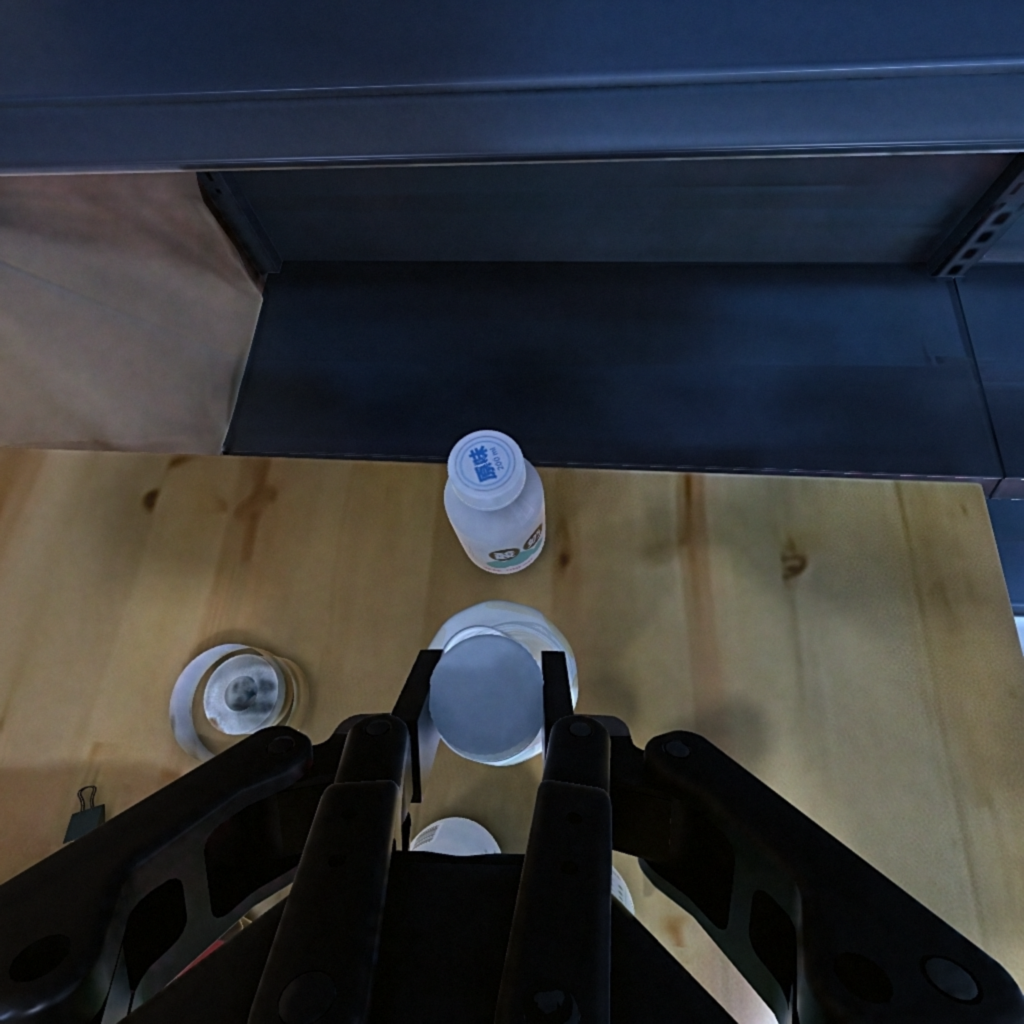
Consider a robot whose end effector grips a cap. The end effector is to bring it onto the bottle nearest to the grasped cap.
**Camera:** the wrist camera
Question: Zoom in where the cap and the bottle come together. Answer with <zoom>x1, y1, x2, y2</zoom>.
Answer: <zoom>340, 600, 610, 870</zoom>
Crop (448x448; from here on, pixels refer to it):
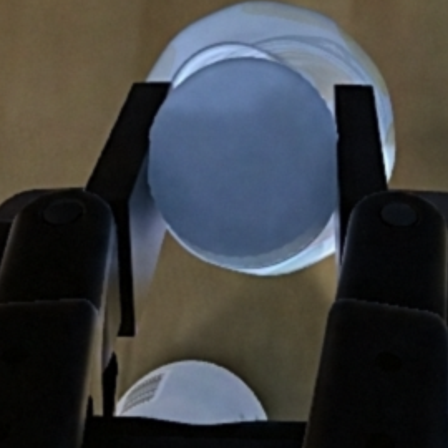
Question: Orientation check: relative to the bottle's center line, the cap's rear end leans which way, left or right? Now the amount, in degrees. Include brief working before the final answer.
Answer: Leading end at (250, 169)
10 mm back along its center line: (244, 156)
If it were straight, that would be at (243, 167)
The difference has a component of 0.4 px right
At about 6.49 px/mm, that's 0.4 / 6.49 = 0.1 mm
Its rear end leans asin(0.1 / 10) = 1° that way, so its leading end points left
Final answer: 1° right
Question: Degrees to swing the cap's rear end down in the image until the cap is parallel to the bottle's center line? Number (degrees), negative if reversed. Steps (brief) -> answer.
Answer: Leading end at (250, 169)
10 mm back along its center line: (244, 156)
If it were straight, that would be at (243, 167)
The difference has a component of 11.2 px up in the image
At about 6.88 px/mm, that's 11.2 / 6.88 = 1.6 mm
Its rear end leans asin(1.6 / 10) = 9° that way, so its leading end points down in the image
Final answer: 9
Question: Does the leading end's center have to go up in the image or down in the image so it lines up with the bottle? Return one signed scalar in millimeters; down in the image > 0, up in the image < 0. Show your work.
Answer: Leading end at (250, 169), bottle at (229, 107)
Gap along the axis ≈ 17.9 mm
Pushed straight on, it lands at (260, 171)
Its miss has a component of 63.8 px down in the image
Scale that way ≈ 5.69 px/mm
Offset = 63.8 / 5.69 = 11.2 mm
Final answer: -11.2
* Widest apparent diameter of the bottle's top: 138 px
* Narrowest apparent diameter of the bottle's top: 130 px
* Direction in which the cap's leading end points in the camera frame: [0.06, 0.49, 0.87]
